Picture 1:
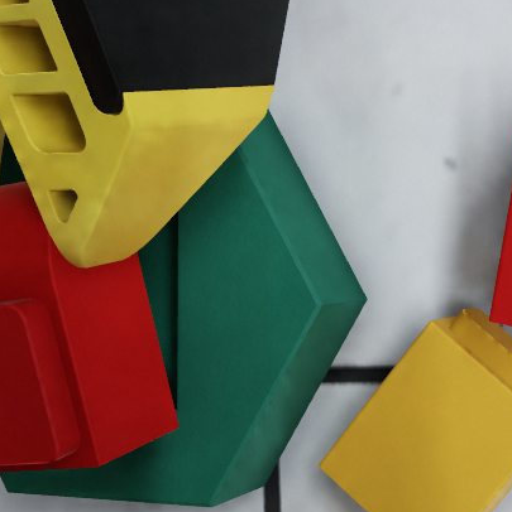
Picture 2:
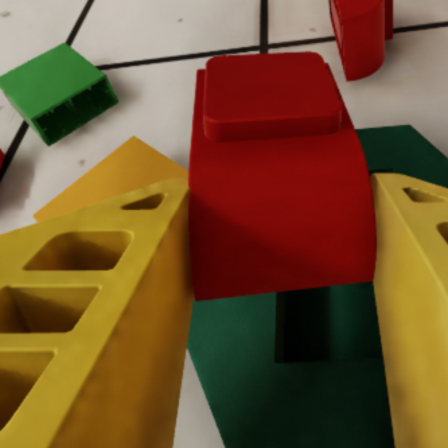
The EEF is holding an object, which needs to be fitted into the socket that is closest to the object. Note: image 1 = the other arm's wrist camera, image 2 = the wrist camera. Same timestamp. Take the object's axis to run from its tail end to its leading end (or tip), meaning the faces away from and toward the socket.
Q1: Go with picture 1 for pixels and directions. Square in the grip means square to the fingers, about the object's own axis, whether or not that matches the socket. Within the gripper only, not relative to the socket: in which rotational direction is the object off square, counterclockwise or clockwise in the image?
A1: Counterclockwise
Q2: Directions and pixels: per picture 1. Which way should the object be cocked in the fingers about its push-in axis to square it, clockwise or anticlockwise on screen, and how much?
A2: clockwise, 6.3°
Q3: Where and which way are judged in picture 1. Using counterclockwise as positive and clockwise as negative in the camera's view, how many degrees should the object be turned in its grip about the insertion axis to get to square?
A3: -6.3°
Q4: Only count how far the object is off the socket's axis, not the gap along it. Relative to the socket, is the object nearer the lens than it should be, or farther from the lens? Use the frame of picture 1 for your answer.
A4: Nearer
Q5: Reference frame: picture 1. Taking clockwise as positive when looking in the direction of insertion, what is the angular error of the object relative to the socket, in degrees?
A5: -8.2°
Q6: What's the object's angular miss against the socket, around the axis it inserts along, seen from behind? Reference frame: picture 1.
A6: 8.2 degrees counterclockwise
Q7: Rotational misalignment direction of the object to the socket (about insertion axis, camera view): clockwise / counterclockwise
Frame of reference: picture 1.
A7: counterclockwise
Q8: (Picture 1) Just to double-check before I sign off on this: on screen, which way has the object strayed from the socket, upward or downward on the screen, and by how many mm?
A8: Downward, 1 mm
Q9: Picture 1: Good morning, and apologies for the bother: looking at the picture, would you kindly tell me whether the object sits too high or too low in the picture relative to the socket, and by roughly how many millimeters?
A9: Too low, by 1 mm
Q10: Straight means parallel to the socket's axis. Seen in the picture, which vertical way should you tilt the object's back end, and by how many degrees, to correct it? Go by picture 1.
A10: Up, 9.9°
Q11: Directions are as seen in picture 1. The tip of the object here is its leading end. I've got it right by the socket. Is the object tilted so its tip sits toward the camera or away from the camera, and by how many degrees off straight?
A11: Tip toward the camera, 8.8°
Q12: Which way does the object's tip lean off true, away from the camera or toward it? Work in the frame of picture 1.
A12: Toward
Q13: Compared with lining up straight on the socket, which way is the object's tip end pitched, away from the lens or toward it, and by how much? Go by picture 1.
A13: Toward the lens, 8.8°
